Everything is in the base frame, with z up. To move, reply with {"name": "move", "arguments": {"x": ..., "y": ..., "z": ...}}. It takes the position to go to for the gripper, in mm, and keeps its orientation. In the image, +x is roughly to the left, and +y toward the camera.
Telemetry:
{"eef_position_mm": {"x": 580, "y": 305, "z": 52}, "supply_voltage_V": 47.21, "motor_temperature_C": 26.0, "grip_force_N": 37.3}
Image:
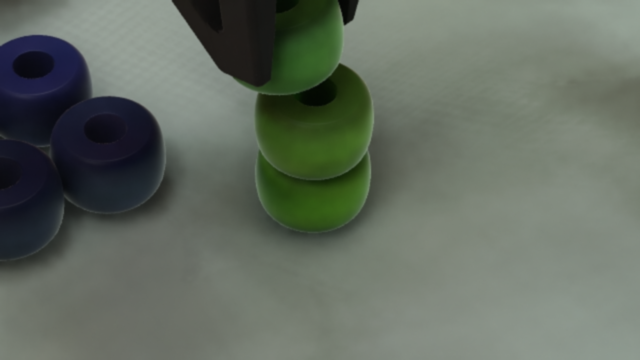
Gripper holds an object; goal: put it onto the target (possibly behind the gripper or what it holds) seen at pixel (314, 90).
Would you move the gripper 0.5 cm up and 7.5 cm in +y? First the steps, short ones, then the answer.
Now at {"x": 580, "y": 305, "z": 52}
Move by {"x": 0, "y": 75, "z": 5}
x: 580 + 0 = 580
y: 305 + 75 = 380
z: 52 + 5 = 57
So: {"name": "move", "arguments": {"x": 580, "y": 380, "z": 57}}
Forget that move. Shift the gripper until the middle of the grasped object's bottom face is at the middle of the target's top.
{"name": "move", "arguments": {"x": 573, "y": 305, "z": 43}}
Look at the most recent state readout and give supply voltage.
47.21 V
